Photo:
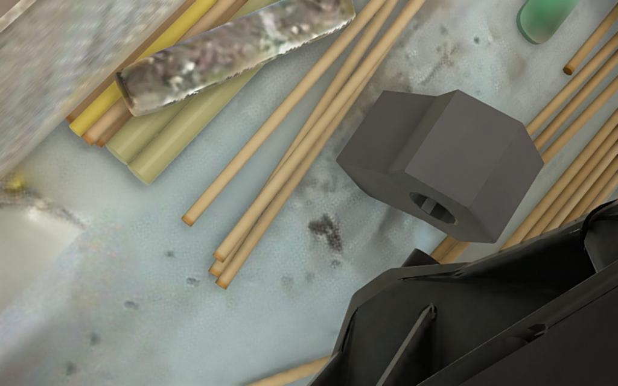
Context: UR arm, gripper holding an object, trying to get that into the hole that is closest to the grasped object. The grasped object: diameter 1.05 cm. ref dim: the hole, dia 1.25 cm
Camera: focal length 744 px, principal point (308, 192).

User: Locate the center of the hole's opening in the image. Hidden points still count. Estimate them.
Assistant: (433, 208)

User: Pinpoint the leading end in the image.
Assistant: (432, 262)

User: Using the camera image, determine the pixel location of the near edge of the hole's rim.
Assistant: (437, 202)

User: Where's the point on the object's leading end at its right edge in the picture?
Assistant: (452, 276)

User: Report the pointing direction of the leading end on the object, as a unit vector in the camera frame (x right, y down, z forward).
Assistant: [0.62, -0.78, 0.12]

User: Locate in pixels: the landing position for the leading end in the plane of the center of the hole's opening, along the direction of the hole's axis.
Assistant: (463, 214)

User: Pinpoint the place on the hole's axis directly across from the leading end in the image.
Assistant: (404, 253)

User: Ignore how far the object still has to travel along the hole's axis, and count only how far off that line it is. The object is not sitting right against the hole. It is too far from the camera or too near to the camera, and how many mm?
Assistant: Too near to the camera, by 9 mm.

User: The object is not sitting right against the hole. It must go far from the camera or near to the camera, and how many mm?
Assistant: Far from the camera, by 9 mm.

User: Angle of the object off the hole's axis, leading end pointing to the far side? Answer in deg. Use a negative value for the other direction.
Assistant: -4

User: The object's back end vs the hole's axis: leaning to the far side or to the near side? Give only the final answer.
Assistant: far side

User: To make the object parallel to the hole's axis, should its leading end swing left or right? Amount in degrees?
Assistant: 5 deg left

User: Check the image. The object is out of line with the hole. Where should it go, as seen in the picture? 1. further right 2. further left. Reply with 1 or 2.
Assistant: 2

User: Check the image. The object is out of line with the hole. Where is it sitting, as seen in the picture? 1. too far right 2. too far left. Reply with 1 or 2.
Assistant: 1
